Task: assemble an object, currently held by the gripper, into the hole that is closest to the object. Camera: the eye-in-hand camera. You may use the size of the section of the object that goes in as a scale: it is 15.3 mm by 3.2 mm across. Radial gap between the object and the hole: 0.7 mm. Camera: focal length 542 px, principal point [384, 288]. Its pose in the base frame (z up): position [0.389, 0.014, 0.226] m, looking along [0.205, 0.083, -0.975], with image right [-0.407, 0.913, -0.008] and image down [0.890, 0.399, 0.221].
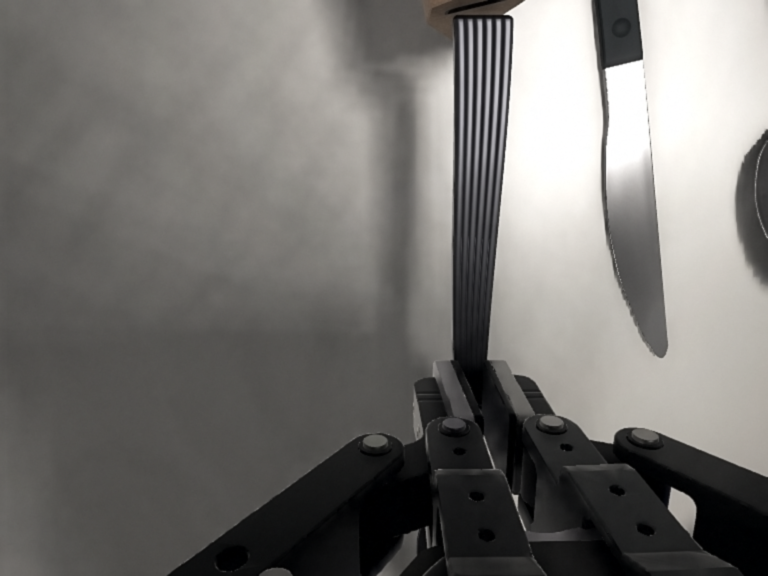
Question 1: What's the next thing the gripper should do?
Swing the object's tail end 13 degrees to the right, pivoting on its leading end. Then guide it straight in.
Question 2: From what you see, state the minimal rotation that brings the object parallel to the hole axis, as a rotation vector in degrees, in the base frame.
[1, -2, 12]
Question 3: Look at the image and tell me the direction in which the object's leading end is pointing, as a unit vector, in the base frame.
[-0.91, -0.41, 0.04]
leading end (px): [483, 14]
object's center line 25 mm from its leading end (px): [478, 118]
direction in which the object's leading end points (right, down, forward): [0.00, -0.96, -0.26]
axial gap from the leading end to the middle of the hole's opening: 3 mm
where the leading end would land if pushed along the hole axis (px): [481, 3]
